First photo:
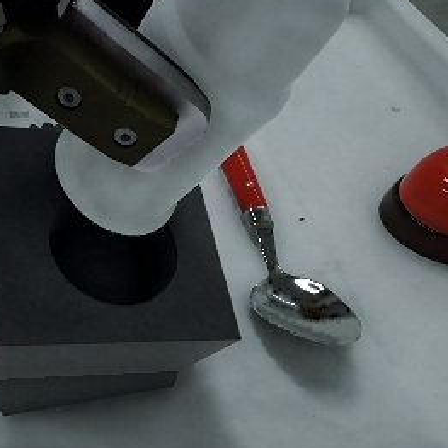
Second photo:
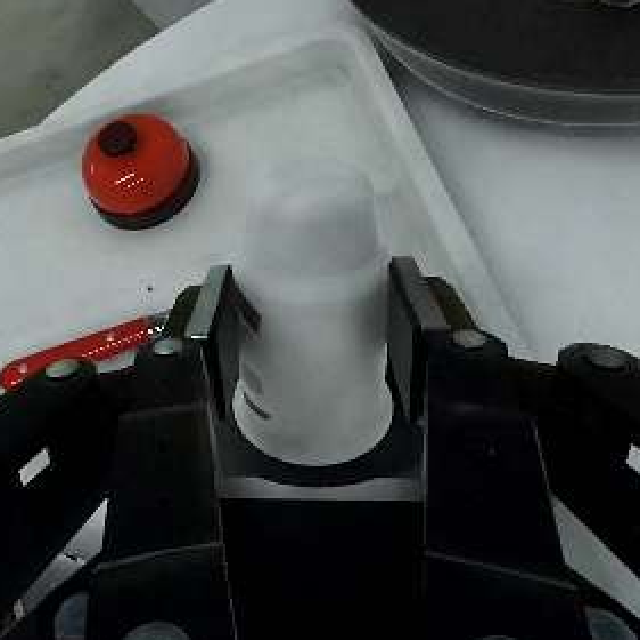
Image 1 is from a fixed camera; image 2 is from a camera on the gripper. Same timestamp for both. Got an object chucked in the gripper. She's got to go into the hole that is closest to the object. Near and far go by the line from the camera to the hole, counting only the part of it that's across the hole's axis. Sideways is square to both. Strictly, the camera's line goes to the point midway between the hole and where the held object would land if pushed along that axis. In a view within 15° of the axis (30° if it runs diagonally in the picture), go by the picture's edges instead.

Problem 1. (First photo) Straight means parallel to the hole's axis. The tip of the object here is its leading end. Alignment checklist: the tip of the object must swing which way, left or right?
right
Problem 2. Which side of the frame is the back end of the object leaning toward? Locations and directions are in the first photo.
Right
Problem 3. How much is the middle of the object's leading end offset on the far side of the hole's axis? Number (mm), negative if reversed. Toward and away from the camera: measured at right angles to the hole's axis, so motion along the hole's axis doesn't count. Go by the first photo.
16
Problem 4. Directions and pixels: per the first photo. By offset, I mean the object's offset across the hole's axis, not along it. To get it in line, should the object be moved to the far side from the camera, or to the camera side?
To the camera side, 16 mm.
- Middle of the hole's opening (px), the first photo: [114, 243]
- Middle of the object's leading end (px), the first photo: [117, 174]
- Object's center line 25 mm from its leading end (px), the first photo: [162, 121]
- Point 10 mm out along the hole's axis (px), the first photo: [124, 227]
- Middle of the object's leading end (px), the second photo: [311, 400]
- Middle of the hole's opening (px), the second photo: [367, 403]
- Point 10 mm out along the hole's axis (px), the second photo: [369, 384]
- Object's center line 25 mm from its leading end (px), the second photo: [310, 332]
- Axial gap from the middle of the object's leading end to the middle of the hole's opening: 12 mm
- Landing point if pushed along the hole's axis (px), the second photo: [311, 424]
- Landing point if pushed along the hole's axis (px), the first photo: [106, 197]
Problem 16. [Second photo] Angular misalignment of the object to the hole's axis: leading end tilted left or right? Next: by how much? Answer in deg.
2° right
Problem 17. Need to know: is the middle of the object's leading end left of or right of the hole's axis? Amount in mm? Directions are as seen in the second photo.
17 mm left
